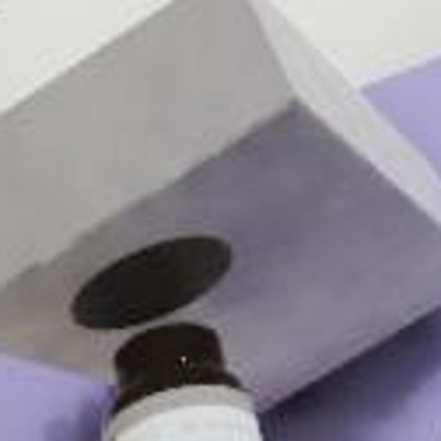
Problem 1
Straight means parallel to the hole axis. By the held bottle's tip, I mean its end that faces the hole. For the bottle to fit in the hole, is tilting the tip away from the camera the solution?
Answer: No
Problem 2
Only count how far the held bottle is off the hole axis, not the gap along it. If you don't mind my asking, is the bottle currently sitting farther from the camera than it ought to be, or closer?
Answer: farther
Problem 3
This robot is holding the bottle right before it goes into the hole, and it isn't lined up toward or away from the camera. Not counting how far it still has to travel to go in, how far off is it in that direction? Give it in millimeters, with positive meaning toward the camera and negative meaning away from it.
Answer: -7.4 mm
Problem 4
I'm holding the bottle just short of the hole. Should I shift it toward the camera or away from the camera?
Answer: I should shift it toward the camera.
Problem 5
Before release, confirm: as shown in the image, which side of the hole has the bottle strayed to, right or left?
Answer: Left
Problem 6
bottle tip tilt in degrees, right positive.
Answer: 8
